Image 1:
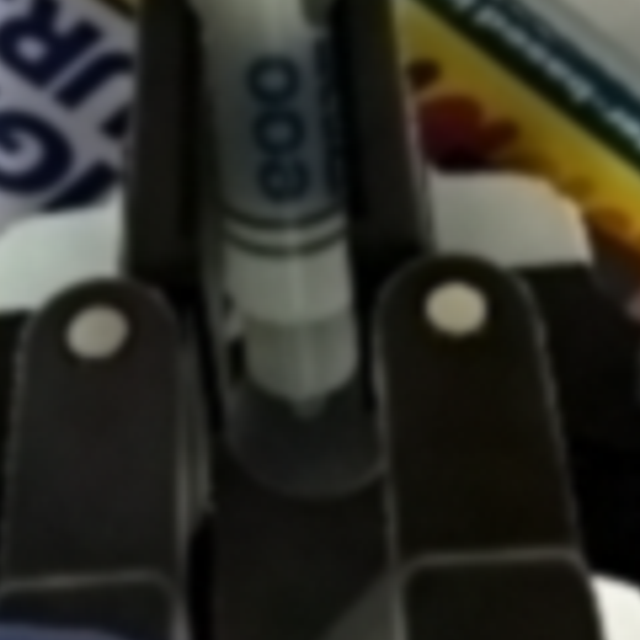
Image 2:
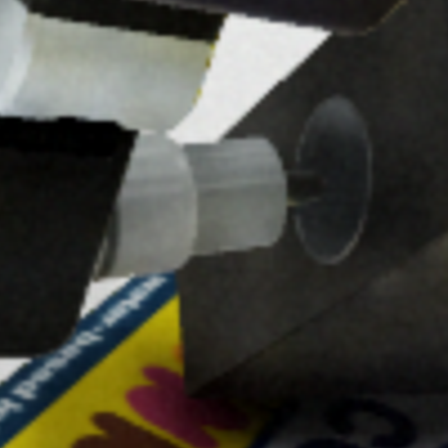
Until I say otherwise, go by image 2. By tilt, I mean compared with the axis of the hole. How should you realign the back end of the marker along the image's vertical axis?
Tilt it up
